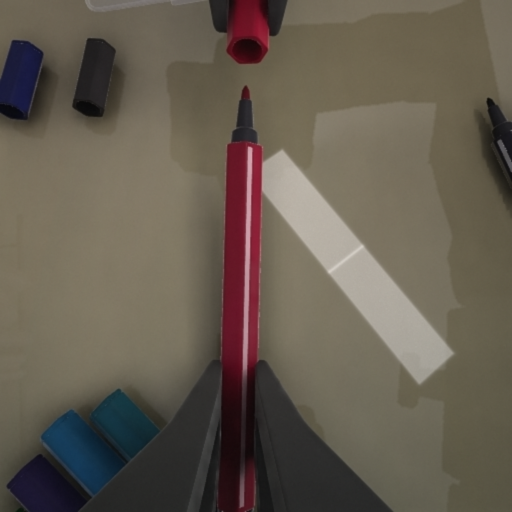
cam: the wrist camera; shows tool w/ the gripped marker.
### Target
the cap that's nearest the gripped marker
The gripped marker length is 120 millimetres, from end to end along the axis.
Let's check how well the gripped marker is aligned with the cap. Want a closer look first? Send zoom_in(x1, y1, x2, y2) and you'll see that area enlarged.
zoom_in(170, 20, 370, 220)
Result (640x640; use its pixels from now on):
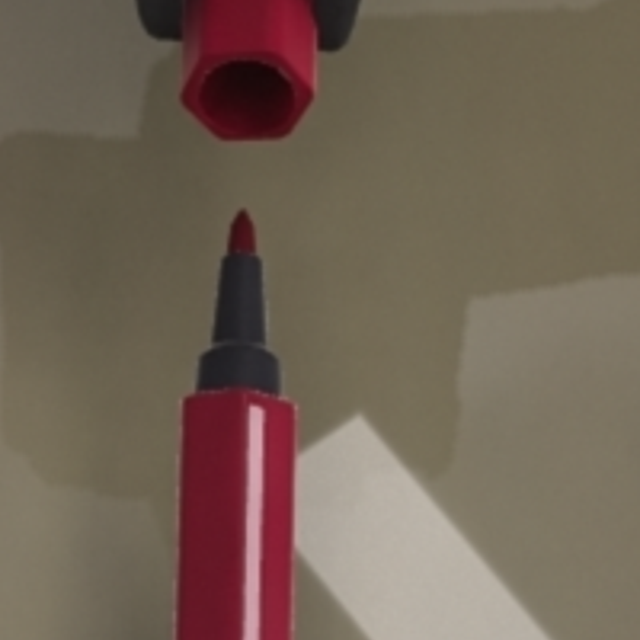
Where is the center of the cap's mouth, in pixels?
(247, 99)
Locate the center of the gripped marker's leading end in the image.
(242, 208)
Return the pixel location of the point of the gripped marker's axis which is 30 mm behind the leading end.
(234, 551)
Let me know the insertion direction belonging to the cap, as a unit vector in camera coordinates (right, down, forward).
[0.03, -0.97, 0.22]
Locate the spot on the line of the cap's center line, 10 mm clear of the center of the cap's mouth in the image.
(242, 201)
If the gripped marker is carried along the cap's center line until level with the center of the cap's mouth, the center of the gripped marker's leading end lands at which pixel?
(246, 132)
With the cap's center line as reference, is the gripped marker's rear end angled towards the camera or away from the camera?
Away
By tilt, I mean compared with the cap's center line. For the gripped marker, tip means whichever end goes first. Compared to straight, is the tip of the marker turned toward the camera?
Yes
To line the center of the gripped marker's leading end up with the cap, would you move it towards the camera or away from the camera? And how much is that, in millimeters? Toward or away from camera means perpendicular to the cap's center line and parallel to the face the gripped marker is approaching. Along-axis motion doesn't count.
Towards, 3.9 mm
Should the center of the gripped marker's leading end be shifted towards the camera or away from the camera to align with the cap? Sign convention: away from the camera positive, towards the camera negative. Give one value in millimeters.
-3.9
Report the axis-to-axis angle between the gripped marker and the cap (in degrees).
11°
